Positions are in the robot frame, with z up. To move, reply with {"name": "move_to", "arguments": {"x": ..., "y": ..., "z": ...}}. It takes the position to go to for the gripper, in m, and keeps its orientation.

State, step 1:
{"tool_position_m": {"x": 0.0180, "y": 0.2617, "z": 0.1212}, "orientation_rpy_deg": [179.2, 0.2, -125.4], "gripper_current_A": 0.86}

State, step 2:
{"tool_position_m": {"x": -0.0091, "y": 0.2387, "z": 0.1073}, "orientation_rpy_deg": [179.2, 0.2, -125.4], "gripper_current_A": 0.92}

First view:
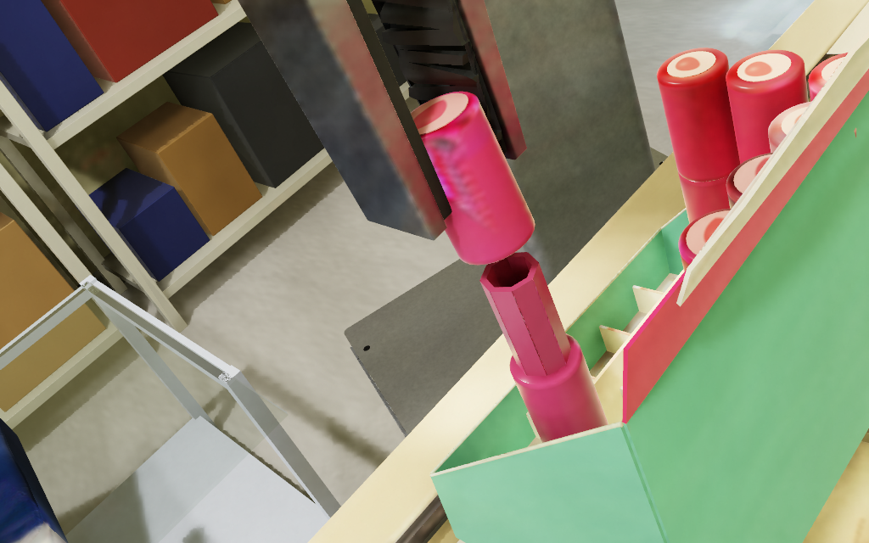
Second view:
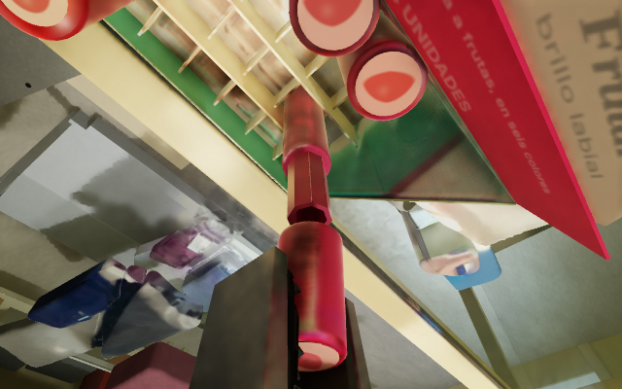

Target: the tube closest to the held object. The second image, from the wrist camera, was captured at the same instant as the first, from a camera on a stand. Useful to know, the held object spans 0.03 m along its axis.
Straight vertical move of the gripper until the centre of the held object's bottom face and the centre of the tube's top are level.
{"name": "move_to", "arguments": {"x": -0.0091, "y": 0.2387, "z": 0.0984}}

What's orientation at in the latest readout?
[179.2, 0.2, -125.4]

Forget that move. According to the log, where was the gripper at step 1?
{"x": 0.0180, "y": 0.2617, "z": 0.1212}

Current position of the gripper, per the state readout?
{"x": -0.0091, "y": 0.2387, "z": 0.1073}

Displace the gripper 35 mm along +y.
{"name": "move_to", "arguments": {"x": -0.0091, "y": 0.2737, "z": 0.1073}}
